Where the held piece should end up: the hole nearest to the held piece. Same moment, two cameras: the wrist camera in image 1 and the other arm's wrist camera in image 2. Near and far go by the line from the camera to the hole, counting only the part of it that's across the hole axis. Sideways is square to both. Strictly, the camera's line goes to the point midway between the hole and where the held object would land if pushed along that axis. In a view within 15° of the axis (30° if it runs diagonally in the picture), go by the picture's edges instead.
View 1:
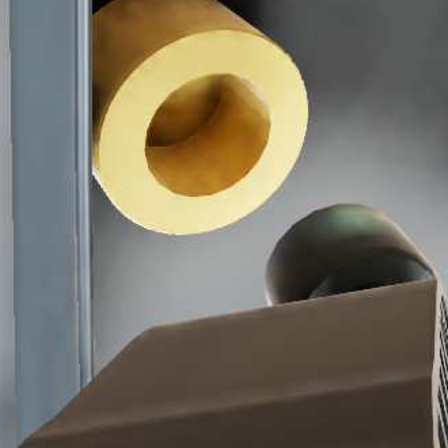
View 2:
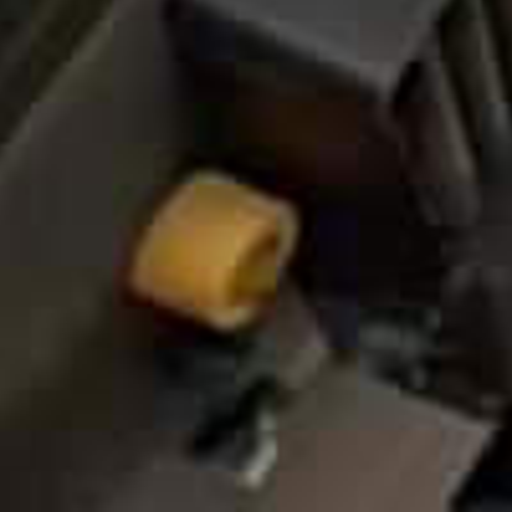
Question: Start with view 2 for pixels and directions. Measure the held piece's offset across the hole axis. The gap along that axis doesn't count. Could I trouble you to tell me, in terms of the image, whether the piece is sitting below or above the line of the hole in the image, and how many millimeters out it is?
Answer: Below, 4.4 mm
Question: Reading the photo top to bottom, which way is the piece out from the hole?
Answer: Toward the bottom
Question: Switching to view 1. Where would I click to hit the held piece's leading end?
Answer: (335, 269)
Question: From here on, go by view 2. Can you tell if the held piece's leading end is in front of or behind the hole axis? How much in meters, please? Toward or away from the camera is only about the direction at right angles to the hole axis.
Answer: in front, 0.0072 m
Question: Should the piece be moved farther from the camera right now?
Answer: Yes
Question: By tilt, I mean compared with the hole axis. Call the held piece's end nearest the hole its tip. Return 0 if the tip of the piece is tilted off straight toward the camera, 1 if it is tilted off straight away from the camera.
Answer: 0
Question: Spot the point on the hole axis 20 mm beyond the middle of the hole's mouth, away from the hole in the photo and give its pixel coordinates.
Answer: (336, 305)
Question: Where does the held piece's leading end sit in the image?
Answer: (362, 335)
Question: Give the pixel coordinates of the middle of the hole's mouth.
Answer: (256, 269)
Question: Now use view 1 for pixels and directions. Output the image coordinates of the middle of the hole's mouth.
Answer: (210, 136)
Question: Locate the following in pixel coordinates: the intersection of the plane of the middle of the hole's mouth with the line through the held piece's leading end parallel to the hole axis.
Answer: (238, 168)
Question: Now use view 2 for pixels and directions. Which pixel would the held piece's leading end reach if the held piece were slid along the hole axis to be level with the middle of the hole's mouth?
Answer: (239, 280)
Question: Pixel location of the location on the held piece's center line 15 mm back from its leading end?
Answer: (431, 349)
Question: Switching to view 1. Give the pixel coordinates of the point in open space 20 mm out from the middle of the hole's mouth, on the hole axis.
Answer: (269, 198)
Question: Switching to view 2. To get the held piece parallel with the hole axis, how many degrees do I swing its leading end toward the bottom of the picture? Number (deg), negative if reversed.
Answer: -13
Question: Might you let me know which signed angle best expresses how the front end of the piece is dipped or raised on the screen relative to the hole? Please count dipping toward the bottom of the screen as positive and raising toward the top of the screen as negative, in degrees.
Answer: +13°
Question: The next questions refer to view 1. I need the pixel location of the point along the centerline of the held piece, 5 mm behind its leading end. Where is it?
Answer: (347, 287)
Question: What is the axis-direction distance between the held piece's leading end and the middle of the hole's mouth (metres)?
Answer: 0.0304 m
